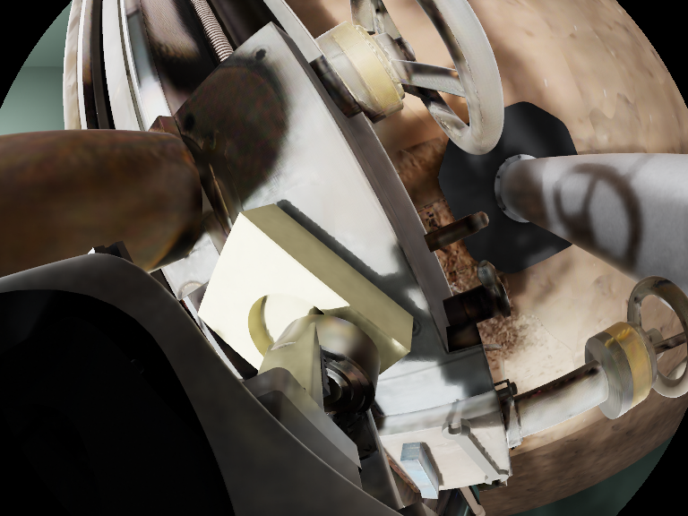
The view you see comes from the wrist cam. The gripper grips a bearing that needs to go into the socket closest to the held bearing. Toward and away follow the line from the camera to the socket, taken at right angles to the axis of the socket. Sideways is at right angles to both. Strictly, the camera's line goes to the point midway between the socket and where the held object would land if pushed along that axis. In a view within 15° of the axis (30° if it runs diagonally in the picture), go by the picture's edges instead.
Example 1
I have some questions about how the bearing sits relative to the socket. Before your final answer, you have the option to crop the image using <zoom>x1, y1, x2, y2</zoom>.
<zoom>170, 196, 490, 516</zoom>
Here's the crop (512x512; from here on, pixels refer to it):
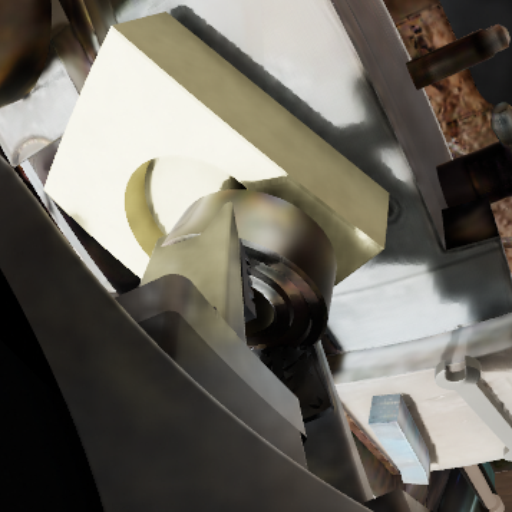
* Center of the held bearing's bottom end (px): [253, 257]
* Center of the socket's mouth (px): [194, 231]
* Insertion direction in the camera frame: [0.27, -0.31, 0.91]
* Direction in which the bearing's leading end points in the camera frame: [0.21, -0.33, 0.92]
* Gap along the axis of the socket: 3 mm
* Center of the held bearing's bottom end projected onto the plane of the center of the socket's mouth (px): [257, 251]

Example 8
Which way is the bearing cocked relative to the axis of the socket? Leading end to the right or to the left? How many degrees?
Left, 3°

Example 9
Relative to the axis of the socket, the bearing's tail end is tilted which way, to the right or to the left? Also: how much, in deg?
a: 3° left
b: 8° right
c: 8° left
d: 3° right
d
